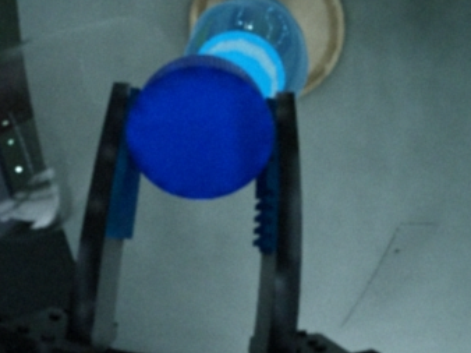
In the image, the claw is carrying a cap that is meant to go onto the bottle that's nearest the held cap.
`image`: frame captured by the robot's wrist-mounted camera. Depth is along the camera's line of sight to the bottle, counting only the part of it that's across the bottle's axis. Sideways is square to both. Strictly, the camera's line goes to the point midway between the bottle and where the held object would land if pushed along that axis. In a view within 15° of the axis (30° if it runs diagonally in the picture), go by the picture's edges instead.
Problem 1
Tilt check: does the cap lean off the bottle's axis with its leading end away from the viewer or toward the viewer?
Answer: away
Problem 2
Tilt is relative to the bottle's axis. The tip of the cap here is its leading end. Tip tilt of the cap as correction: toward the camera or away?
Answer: As correction, the tip should be tilted 7° toward the camera.
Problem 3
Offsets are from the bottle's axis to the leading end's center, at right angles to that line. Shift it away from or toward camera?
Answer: Toward
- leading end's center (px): (201, 114)
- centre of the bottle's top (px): (230, 92)
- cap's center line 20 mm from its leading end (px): (199, 142)
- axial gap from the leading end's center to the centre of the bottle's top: 20.8 mm
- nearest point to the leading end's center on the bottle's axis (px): (220, 112)
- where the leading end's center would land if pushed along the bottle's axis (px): (214, 94)
